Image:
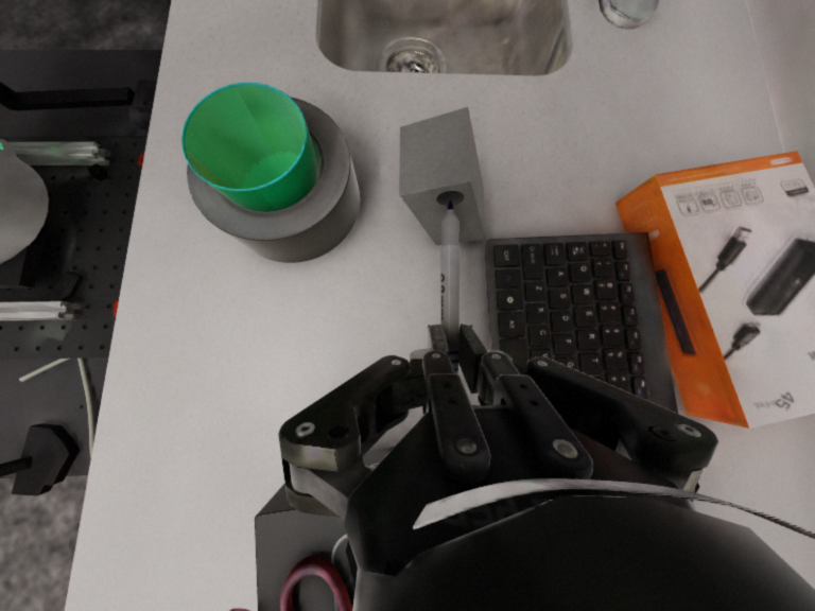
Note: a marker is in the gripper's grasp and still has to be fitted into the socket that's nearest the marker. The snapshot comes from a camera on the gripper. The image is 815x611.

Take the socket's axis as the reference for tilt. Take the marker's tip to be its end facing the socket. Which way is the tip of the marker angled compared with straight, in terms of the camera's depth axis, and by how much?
Toward the camera, 7°

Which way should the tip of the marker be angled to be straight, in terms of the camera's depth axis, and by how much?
Away from the camera, 7°
